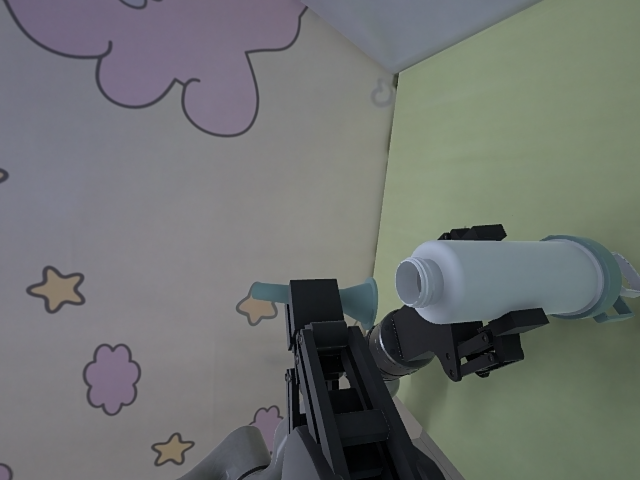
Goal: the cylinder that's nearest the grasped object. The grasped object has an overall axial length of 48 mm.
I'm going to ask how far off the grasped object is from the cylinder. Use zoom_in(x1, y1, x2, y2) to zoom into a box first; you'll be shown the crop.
zoom_in(180, 110, 550, 480)
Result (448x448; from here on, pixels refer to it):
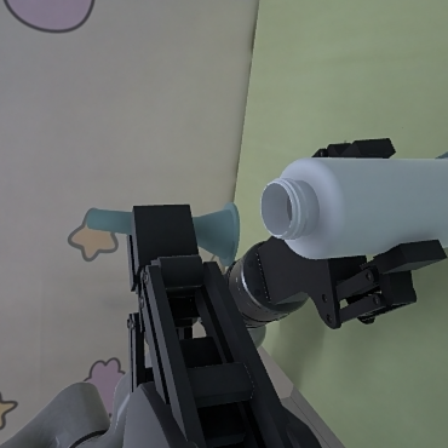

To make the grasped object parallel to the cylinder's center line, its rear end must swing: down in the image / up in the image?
down

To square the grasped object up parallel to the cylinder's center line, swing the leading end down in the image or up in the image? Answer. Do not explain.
up

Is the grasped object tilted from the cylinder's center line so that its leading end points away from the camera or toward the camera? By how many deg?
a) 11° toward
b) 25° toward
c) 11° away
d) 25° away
a

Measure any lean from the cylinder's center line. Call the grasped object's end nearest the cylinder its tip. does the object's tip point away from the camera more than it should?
no

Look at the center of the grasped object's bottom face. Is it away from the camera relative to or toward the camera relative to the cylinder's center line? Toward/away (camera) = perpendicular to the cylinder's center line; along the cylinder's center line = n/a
toward

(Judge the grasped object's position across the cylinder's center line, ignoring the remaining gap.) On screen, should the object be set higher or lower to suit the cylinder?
higher

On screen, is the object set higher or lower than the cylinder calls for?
lower
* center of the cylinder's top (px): (275, 208)
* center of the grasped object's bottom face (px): (229, 234)
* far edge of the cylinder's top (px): (259, 210)
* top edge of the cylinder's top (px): (272, 179)
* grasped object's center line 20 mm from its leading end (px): (172, 227)
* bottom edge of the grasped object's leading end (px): (226, 266)
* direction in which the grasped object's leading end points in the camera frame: [0.98, 0.13, 0.13]
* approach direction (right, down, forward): [0.94, 0.03, 0.34]
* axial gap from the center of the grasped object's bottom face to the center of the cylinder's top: 29.7 mm
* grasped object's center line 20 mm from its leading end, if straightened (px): (174, 236)
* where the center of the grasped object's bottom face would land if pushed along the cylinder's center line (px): (300, 230)
